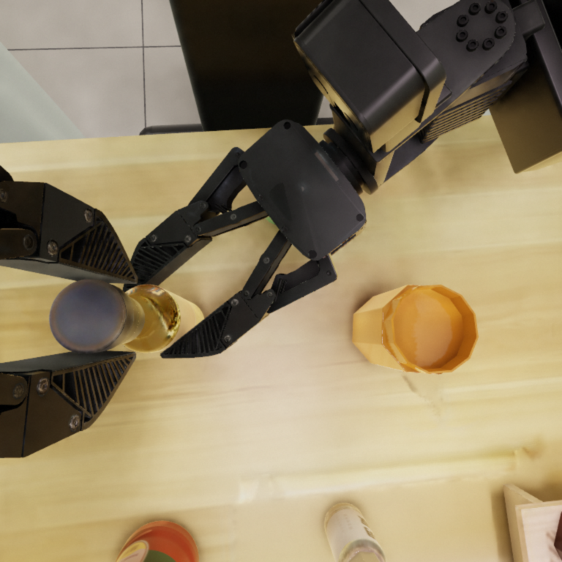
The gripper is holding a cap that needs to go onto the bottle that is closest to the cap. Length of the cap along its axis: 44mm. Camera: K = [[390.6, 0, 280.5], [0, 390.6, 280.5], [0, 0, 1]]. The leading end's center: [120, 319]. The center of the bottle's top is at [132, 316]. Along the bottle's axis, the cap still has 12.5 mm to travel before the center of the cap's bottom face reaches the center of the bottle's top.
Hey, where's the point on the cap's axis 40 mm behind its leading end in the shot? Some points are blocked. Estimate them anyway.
[92, 317]

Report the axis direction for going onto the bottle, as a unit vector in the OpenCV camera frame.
[-0.06, 0.14, 0.99]

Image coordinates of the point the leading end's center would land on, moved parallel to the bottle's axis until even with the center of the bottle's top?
[128, 320]

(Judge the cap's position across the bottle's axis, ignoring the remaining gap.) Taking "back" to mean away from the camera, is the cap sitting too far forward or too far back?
too far back

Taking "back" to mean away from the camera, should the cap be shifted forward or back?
forward

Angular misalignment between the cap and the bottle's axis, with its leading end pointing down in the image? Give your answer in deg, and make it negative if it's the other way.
0

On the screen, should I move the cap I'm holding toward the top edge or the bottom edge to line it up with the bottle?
top

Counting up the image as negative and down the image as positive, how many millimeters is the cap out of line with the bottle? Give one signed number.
+2.8 mm
